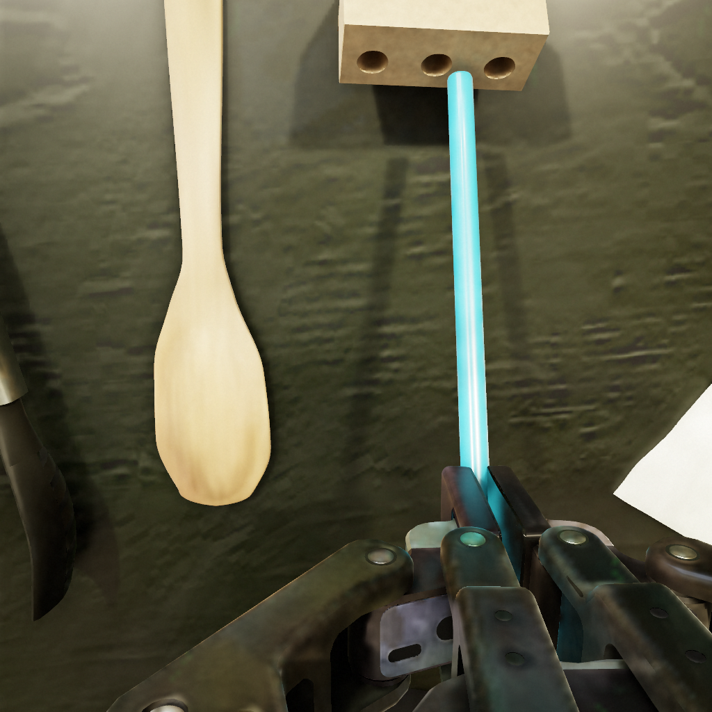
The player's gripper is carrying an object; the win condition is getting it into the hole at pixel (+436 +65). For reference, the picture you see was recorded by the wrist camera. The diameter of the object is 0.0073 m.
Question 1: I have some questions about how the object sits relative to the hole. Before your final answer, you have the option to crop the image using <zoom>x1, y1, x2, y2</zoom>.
<zoom>390, 30, 530, 170</zoom>
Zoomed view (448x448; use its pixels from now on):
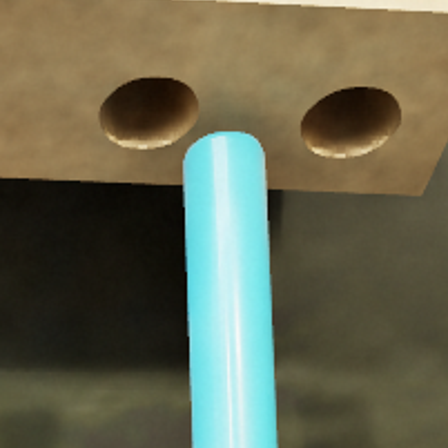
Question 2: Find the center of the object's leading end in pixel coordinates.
[223, 150]
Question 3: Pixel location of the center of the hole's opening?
[149, 113]
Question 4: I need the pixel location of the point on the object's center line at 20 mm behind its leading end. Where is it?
[231, 354]
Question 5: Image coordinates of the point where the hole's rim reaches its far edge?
[152, 148]
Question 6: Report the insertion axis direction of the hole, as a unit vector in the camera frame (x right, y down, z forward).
[-0.02, -0.96, 0.28]
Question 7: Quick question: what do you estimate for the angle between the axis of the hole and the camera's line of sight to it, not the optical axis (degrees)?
49.6°
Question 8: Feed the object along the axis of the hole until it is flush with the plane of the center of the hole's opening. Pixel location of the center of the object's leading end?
[222, 129]
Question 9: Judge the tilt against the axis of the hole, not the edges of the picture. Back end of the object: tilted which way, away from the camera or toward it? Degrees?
Away from the camera, 5.9°
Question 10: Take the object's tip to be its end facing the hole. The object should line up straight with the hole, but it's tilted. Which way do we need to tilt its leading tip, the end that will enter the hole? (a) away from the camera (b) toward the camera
a
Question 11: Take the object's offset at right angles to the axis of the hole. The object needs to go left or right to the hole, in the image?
Left
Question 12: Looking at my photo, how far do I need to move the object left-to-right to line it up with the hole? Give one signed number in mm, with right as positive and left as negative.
-6.4 mm
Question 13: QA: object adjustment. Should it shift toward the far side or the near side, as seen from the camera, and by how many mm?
Near side, 3.4 mm
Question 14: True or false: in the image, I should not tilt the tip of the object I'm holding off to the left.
False
